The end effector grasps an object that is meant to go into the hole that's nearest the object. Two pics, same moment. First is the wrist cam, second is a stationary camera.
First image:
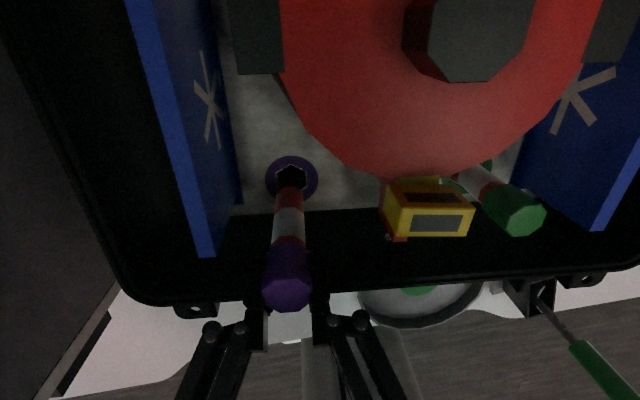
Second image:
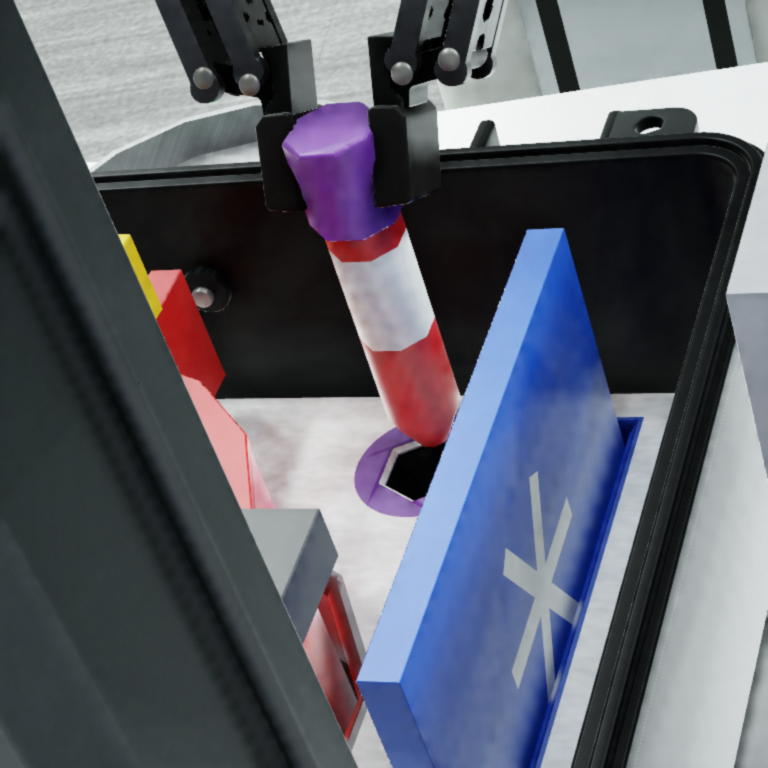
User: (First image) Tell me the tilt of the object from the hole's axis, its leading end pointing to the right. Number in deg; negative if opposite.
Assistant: 1
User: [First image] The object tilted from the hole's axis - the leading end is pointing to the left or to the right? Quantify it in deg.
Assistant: right, 1°
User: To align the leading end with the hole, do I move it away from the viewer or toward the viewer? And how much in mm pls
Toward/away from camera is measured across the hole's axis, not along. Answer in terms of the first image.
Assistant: toward, 5.7 mm
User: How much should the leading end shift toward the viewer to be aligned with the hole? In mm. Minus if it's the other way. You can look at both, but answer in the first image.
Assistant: 5.7
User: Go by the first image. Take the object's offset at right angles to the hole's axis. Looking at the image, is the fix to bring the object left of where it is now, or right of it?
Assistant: The fix is to bring it right.
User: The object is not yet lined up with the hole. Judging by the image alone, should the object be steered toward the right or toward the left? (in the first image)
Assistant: Toward the right
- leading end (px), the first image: (290, 191)
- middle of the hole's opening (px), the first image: (291, 180)
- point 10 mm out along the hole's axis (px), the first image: (291, 188)
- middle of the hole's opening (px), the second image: (425, 464)
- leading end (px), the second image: (434, 437)
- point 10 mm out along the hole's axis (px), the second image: (413, 431)
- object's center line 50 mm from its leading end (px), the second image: (374, 261)
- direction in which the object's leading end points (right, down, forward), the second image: [0.26, 0.75, 0.61]
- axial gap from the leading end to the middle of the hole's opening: 2.9 mm
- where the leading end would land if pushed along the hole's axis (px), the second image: (437, 446)
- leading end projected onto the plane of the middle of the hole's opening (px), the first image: (290, 189)
